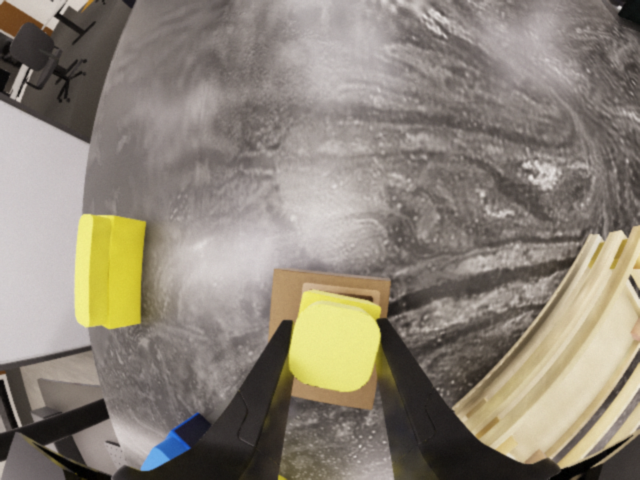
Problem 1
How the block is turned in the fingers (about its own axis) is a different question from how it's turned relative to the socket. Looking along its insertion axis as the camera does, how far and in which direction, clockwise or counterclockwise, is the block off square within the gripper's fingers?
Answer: It's 12.9° clockwise off square in the fingers.
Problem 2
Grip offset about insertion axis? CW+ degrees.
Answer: +12.9°
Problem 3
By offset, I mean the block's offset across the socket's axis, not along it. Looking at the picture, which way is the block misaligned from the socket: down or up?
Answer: Up
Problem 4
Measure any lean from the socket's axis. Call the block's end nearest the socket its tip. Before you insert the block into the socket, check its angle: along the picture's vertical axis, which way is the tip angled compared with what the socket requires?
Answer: Down
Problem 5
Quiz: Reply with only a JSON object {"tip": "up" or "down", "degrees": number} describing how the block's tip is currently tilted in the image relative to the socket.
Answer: {"tip": "down", "degrees": 4.3}
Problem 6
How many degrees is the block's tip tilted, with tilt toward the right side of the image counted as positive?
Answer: -10.2°
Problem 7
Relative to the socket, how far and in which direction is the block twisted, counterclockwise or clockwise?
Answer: It's twisted 5.7° clockwise.
